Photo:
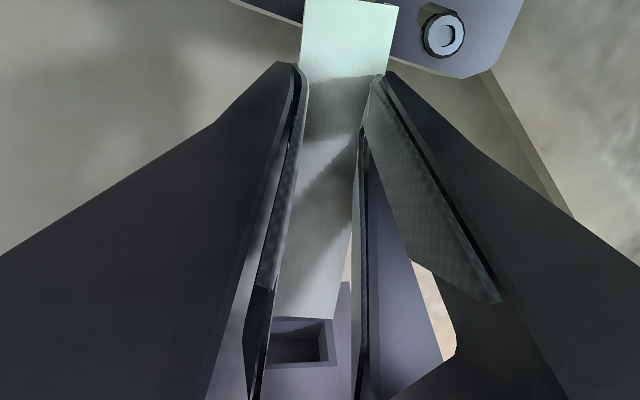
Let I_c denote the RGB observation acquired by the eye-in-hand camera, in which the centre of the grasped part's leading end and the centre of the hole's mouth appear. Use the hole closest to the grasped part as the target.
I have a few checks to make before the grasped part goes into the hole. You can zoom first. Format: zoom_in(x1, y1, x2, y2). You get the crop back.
zoom_in(150, 90, 460, 400)
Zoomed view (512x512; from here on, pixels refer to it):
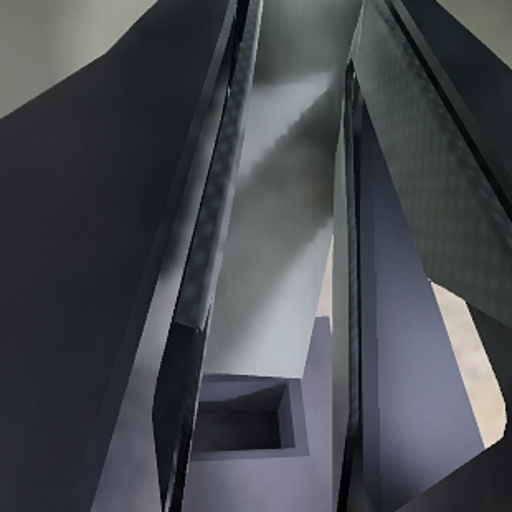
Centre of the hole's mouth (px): (236, 414)
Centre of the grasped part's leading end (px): (252, 354)
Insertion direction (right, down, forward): [-0.15, 0.67, 0.73]
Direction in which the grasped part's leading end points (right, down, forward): [-0.14, 0.86, 0.48]
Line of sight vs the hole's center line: 23°
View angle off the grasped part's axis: 46°
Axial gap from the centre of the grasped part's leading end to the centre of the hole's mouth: 8 mm
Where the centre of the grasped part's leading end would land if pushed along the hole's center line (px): (246, 376)

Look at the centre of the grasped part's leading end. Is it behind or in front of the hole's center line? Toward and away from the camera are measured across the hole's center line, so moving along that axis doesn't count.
Behind

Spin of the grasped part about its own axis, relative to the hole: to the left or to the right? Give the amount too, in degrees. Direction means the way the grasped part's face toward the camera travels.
5° left

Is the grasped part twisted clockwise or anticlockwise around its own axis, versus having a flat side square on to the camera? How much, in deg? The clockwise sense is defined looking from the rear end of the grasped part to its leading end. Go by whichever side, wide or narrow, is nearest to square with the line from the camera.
7° anticlockwise

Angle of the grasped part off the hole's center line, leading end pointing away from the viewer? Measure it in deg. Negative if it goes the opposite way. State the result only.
-18

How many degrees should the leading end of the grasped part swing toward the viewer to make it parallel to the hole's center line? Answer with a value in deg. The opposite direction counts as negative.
-18
